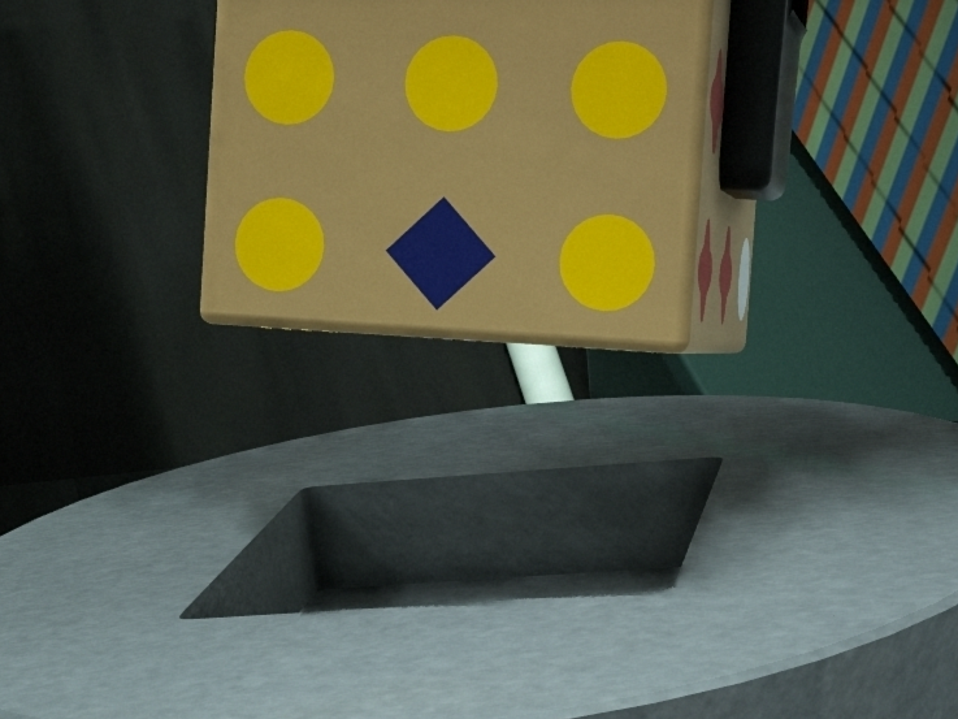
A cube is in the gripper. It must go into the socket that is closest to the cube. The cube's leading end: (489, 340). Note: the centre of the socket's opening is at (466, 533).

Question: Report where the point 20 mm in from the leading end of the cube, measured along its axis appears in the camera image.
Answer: (499, 179)
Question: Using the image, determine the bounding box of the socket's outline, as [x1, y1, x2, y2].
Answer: [174, 456, 724, 620]
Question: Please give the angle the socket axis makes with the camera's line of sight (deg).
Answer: 75
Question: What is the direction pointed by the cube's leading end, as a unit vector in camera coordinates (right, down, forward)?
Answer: [-0.06, 1.00, 0.08]
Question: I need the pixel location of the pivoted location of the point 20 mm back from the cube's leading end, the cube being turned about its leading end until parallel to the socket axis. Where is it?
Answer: (469, 181)
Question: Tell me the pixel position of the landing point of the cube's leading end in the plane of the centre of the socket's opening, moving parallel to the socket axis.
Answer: (513, 537)
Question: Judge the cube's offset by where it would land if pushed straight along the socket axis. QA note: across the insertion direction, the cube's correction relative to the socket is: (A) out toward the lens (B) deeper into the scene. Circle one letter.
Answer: B
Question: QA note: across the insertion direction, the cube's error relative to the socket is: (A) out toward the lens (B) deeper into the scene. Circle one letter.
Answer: A
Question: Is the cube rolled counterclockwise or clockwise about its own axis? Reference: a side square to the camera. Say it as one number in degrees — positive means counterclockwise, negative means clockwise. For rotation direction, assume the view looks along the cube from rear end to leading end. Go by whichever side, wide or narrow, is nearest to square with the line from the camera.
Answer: -12
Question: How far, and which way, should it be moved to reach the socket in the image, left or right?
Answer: 5.9 mm left
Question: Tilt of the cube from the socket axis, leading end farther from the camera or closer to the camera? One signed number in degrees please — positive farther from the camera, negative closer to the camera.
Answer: -10
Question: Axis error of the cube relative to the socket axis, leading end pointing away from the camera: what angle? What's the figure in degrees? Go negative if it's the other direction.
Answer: -10
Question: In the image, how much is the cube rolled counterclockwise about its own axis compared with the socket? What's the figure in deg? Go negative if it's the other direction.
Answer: -1
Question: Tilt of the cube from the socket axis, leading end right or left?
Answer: Left
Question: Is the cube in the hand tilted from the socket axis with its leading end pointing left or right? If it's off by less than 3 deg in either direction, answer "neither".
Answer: Left
